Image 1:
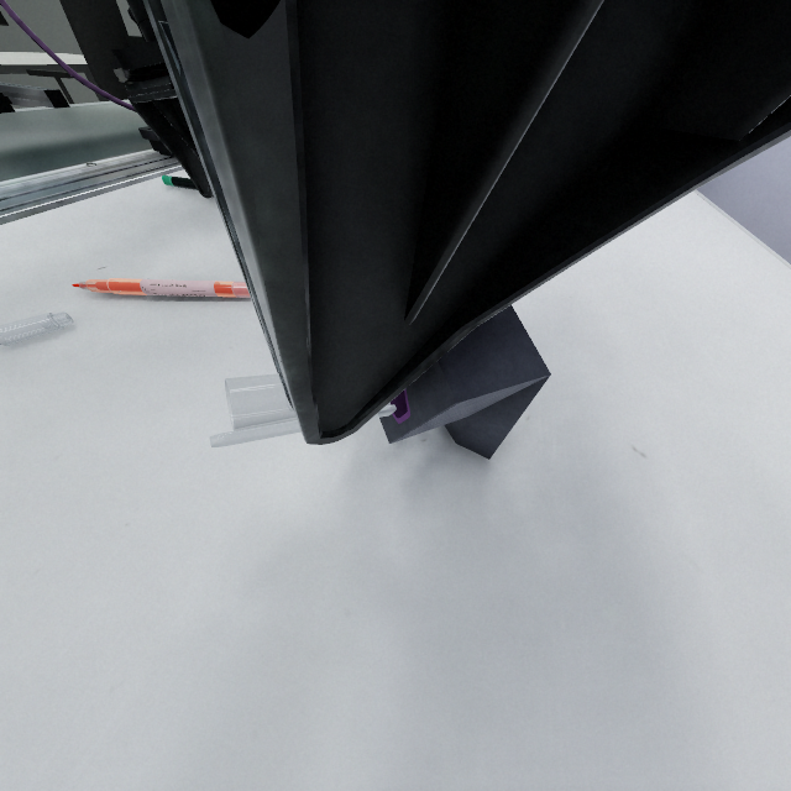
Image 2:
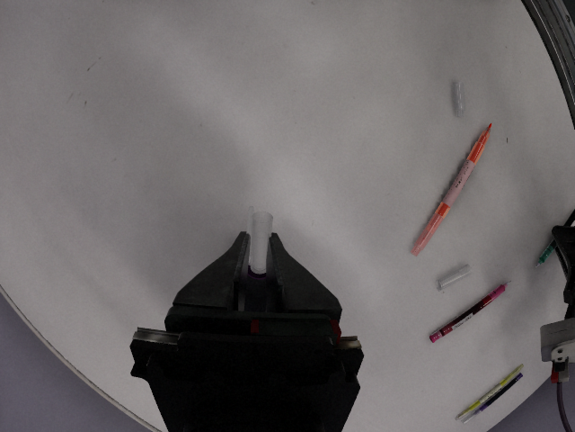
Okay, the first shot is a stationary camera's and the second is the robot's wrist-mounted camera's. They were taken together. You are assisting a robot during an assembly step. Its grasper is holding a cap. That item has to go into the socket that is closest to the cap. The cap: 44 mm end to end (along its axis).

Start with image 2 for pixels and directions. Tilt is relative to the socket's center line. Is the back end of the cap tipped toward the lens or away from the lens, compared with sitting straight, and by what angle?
Toward the lens, 4°
